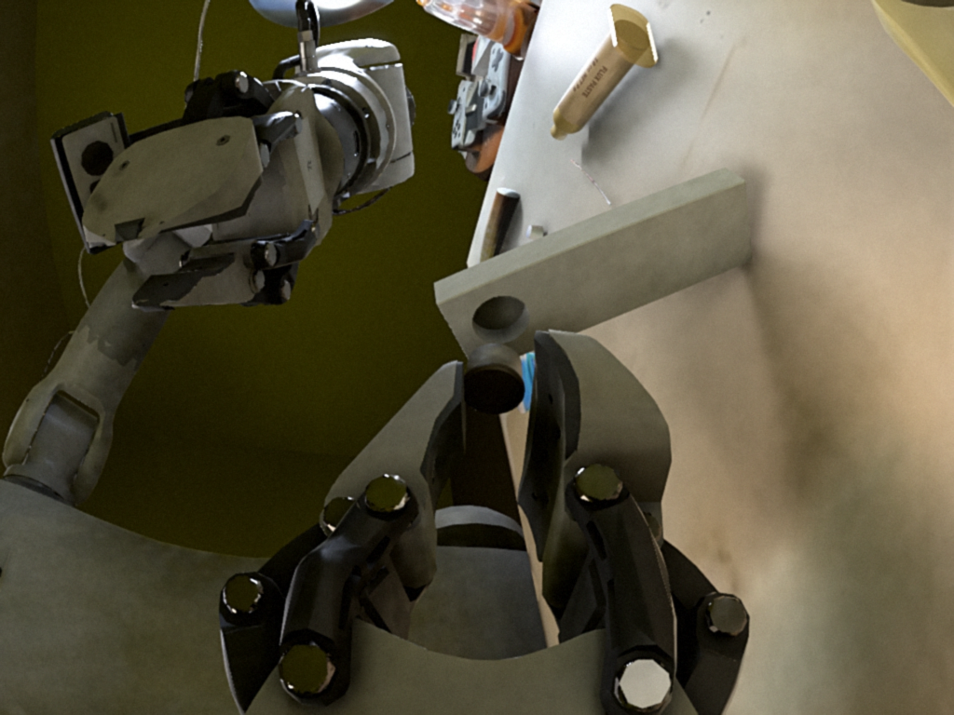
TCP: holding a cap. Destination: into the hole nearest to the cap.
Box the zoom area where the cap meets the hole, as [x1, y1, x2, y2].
[400, 240, 580, 420]
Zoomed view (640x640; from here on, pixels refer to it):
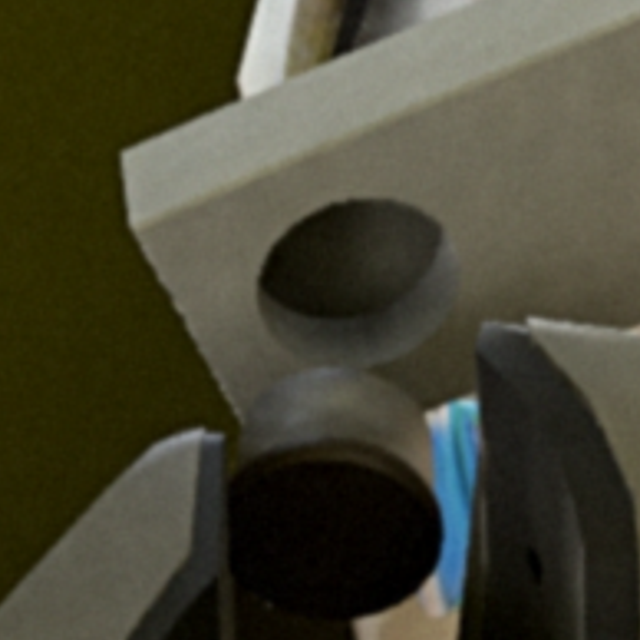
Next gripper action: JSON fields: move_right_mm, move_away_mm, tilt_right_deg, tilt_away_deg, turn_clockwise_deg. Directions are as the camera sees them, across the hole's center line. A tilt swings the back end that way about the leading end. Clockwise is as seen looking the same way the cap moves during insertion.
{"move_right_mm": 5.0, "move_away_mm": -7.8, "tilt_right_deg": 11, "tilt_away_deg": 4, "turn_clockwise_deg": 0}
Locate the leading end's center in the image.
(336, 446)
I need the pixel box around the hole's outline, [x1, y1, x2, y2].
[256, 198, 459, 368]
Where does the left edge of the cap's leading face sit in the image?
(242, 460)
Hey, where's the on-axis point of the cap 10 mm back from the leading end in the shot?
(329, 534)
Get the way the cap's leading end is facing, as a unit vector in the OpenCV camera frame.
[0.07, -0.61, 0.79]
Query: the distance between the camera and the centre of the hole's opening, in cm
13.6 cm
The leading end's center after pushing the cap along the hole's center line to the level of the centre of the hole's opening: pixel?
(319, 378)
